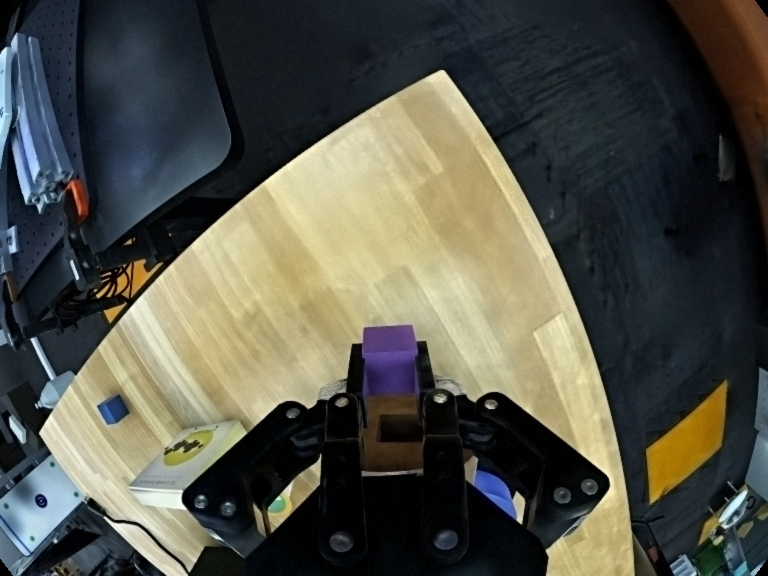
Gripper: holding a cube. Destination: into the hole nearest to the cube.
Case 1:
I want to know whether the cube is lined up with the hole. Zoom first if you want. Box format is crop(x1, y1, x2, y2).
crop(310, 320, 480, 490)
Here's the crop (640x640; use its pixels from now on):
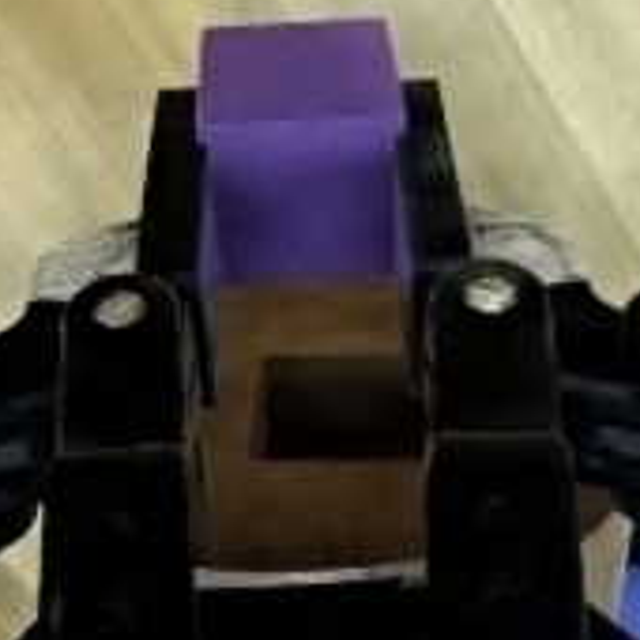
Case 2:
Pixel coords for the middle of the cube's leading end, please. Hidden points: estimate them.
[305, 224]
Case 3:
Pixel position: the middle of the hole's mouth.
[344, 405]
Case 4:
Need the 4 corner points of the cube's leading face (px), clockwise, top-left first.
[215, 176], [387, 165], [407, 276], [212, 288]
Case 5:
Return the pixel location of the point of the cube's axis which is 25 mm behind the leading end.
[297, 71]
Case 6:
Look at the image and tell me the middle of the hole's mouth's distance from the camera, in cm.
19.4 cm
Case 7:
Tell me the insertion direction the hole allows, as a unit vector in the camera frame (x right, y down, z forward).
[0.05, 0.98, 0.22]
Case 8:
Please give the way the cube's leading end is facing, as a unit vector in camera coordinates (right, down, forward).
[0.05, 0.93, 0.37]
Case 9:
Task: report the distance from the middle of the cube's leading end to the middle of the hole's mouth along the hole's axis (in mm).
35.3 mm
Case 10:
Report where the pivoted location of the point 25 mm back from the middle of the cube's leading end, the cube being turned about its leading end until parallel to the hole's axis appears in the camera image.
[298, 57]
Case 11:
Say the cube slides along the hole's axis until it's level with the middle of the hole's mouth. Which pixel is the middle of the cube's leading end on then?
[314, 422]
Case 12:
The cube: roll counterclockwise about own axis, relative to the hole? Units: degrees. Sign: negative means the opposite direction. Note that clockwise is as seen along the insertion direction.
5
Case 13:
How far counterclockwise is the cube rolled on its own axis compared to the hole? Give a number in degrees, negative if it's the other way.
5
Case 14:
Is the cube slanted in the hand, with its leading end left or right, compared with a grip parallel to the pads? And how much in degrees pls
0 deg
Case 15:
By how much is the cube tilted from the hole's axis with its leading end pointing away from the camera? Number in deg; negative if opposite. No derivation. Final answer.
9
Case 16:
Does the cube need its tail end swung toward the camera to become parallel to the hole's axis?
no
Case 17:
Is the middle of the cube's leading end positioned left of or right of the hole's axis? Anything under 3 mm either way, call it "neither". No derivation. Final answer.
left
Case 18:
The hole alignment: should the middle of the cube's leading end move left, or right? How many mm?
right, 4.6 mm
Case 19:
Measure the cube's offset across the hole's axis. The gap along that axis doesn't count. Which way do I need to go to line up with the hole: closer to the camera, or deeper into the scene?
Deeper into the scene.
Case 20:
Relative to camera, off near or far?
Near
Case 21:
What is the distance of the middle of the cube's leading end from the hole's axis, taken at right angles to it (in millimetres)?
6.2 mm
